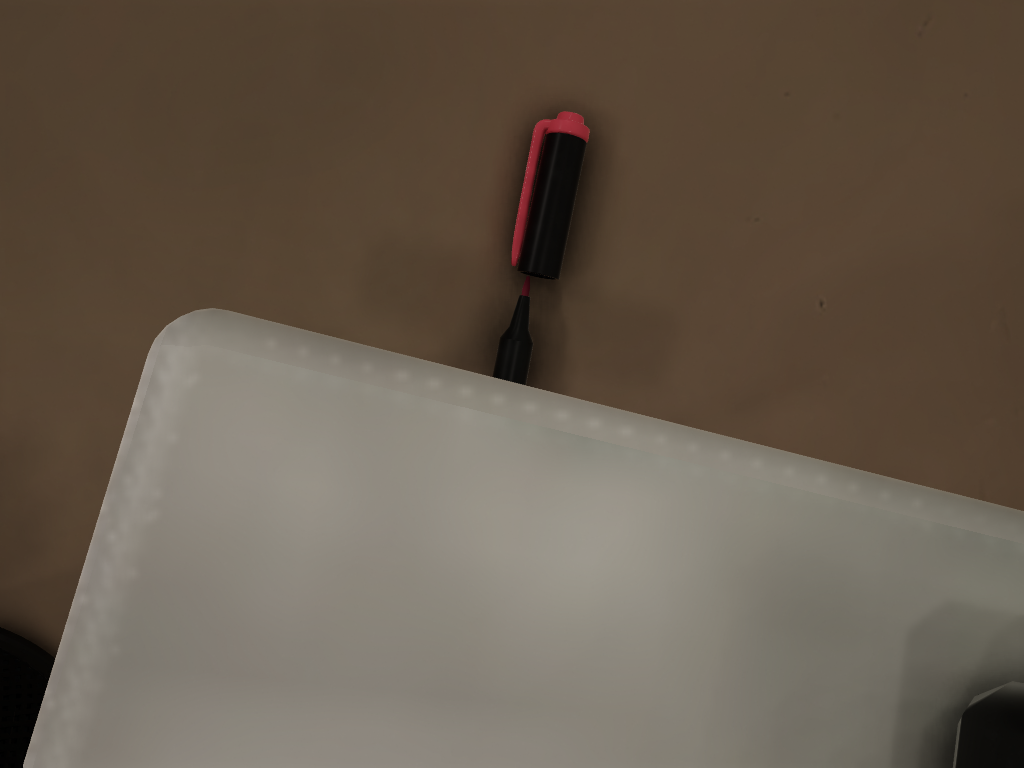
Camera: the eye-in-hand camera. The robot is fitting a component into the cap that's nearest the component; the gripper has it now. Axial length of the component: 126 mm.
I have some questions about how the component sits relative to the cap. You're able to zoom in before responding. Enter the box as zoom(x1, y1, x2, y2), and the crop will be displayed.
zoom(460, 250, 590, 380)
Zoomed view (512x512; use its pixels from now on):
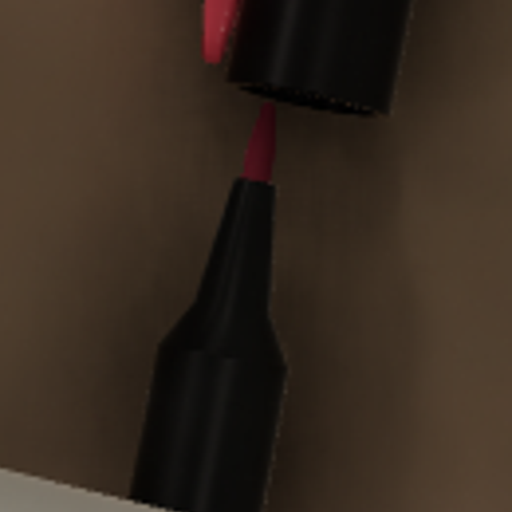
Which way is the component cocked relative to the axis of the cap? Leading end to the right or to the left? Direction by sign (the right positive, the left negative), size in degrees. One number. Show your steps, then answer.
Leading end at (270, 101)
20 mm back along its center line: (210, 423)
If it were straight, that would be at (203, 422)
The difference has a component of 7.5 px to the right
At about 16.27 px/mm, that's 7.5 / 16.27 = 0.5 mm
Its rear end leans asin(0.5 / 20) = 1° that way, so its leading end points to the left
Answer: -1
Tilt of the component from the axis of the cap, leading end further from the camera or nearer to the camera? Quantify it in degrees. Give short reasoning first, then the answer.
If it were straight, the component would be seen about 85° from end-on
It's seen about 85° from end-on
Its rear end leans 85 - 85 = 0°
Answer: 0 deg
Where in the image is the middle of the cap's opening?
(307, 101)
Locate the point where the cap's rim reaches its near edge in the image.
(308, 95)
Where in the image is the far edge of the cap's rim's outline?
(305, 106)
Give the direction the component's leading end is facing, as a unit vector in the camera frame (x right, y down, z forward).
[0.18, -0.98, -0.05]
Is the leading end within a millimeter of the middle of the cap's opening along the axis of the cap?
yes
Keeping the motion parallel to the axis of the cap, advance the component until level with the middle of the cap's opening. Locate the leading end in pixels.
(272, 91)
